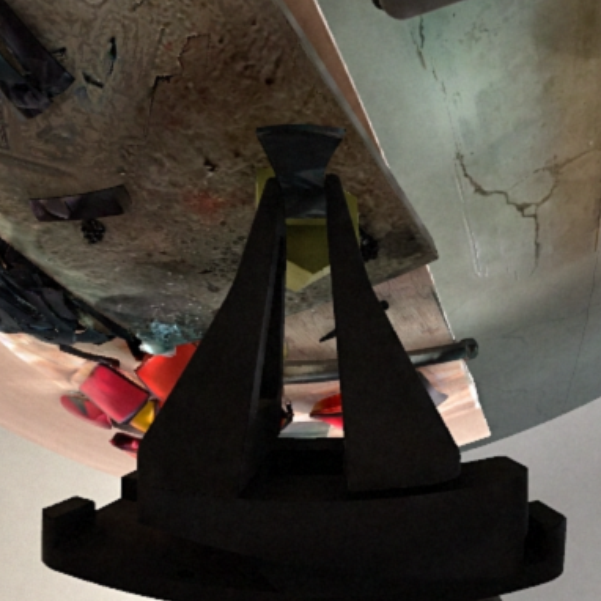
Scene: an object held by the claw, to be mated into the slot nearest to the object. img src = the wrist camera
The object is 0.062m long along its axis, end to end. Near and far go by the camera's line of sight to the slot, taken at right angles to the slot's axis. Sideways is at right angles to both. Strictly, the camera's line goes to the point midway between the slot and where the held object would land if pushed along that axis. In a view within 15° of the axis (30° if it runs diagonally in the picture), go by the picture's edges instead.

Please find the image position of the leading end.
(314, 216)
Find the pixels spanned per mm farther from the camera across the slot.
2.9
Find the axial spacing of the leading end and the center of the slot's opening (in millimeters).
5.7
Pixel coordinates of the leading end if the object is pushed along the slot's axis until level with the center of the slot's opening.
(312, 221)
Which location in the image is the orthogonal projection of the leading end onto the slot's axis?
(314, 217)
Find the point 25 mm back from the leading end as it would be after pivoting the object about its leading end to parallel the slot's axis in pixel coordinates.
(329, 191)
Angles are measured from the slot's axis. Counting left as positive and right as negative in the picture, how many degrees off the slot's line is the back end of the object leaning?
11.3°
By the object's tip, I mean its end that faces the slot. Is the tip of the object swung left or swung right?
It's swung right.
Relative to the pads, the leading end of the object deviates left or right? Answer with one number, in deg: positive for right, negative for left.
0.5
